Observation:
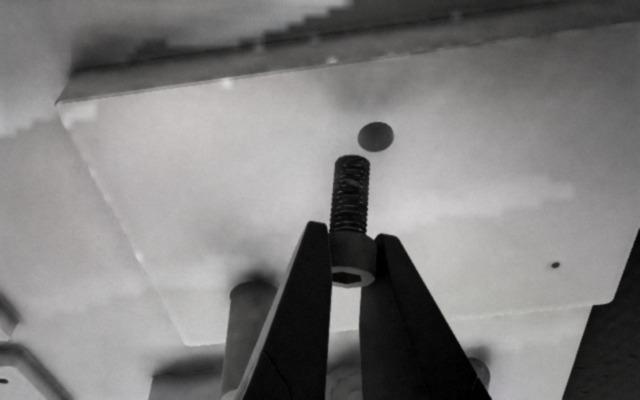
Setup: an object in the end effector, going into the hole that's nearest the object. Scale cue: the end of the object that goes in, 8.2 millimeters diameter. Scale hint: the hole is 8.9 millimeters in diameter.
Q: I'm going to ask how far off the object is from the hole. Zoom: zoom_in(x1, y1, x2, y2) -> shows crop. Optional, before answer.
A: zoom_in(180, 70, 440, 330)
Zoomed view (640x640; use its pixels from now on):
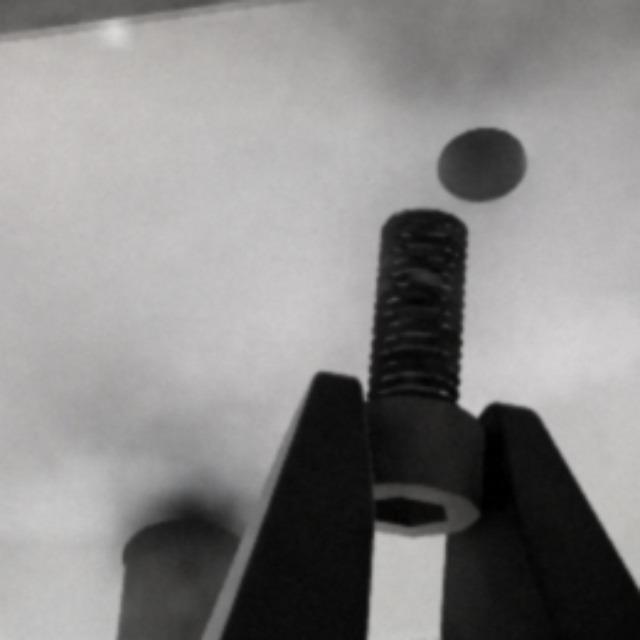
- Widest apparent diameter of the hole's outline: 89 px
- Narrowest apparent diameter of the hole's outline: 71 px
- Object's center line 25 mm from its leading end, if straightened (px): (446, 421)

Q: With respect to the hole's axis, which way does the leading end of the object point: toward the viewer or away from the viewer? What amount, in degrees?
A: Toward, 18°

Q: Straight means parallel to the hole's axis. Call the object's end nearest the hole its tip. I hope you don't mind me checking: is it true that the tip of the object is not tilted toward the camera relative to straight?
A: No

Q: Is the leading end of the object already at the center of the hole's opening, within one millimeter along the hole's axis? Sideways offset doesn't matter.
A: No

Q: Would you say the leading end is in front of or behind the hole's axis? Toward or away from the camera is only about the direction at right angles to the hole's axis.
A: In front
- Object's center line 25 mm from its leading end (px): (407, 474)
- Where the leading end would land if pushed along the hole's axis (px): (416, 155)

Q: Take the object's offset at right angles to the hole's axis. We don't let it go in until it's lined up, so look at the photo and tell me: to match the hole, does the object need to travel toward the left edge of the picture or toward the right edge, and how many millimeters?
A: Toward the right edge, 6.5 mm

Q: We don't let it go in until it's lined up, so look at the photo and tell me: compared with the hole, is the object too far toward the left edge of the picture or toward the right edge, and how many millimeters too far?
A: Toward the left edge, 6.5 mm
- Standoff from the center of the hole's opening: 11.8 mm
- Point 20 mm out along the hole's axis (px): (504, 296)
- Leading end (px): (424, 228)
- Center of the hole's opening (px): (482, 166)

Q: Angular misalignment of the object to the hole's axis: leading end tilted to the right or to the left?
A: Right
